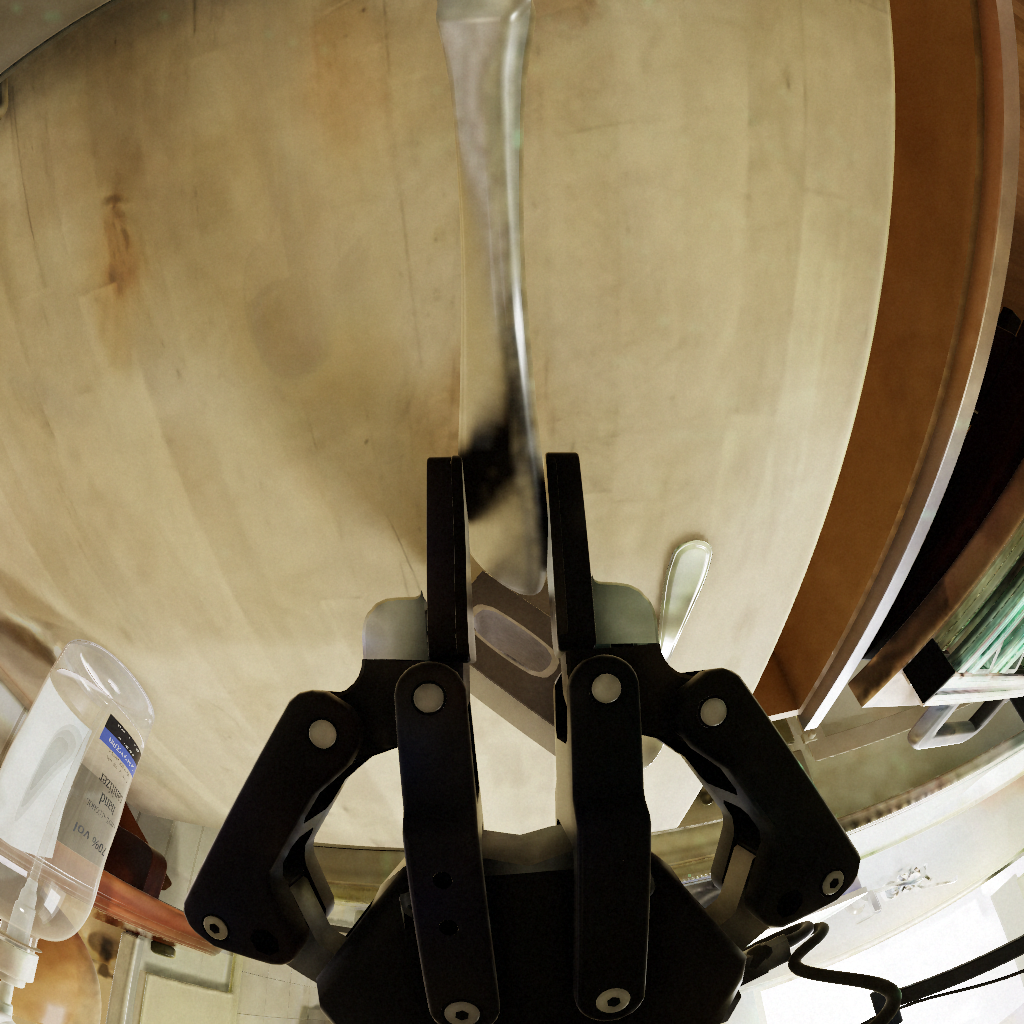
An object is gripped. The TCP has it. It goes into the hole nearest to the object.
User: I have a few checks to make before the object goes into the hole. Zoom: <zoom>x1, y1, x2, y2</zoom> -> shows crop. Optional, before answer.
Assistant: <zoom>270, 270, 750, 750</zoom>
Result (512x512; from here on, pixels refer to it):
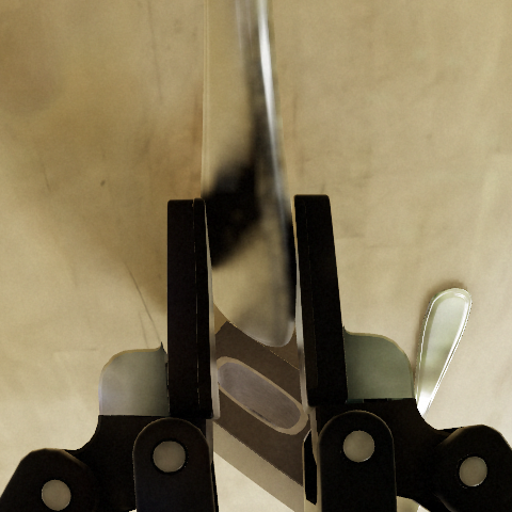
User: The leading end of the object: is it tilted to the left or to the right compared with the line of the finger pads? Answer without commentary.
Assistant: right
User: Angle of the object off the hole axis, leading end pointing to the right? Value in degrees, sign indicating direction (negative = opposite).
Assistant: -1.1
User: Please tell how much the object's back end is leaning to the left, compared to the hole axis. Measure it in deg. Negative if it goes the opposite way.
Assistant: -1.1
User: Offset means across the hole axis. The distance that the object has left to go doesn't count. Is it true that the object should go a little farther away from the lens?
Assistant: No
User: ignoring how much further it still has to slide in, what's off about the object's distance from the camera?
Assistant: it's too far
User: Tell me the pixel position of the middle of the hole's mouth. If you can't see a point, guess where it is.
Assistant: [257, 394]
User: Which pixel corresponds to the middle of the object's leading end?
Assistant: [251, 329]
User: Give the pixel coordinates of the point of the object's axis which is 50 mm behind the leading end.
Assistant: [243, 186]
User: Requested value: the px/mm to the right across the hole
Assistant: 3.6
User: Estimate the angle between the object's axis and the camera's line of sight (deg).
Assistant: 27.5 degrees
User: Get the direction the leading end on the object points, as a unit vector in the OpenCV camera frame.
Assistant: [0.02, 0.57, 0.82]
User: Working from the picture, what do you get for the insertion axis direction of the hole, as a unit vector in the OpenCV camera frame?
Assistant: [0.04, 0.57, 0.82]
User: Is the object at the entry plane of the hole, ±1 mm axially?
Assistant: no
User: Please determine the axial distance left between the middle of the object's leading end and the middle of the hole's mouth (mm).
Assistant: 29.6 mm
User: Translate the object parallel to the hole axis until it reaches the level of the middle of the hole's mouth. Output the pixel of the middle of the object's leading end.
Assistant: [256, 375]
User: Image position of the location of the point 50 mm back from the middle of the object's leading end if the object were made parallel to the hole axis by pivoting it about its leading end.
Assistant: [237, 187]
